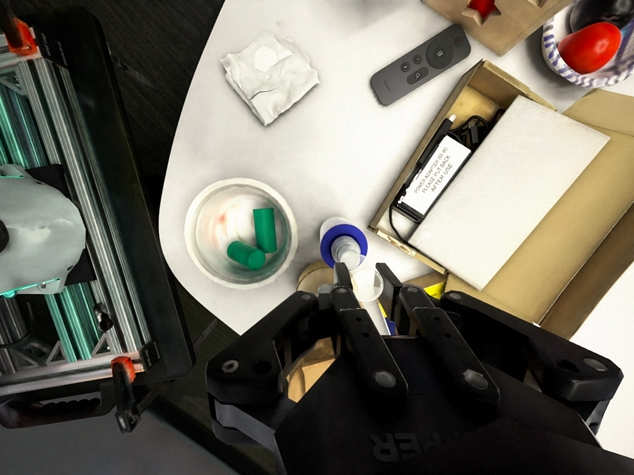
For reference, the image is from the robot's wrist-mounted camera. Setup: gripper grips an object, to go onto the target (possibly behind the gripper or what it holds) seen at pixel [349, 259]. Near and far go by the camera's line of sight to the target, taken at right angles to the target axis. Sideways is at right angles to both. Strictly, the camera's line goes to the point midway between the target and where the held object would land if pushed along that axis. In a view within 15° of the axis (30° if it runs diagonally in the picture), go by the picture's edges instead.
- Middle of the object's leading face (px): (356,272)
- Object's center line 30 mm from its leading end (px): (365,284)
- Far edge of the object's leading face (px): (364,289)
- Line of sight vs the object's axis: 17°
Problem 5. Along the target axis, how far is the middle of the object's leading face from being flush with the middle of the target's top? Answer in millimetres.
Hard to tell from this far: about 18 to 41 mm. A closer look would help.
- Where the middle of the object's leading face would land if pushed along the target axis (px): (351,261)
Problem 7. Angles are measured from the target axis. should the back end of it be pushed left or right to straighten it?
left
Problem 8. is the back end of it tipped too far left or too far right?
right
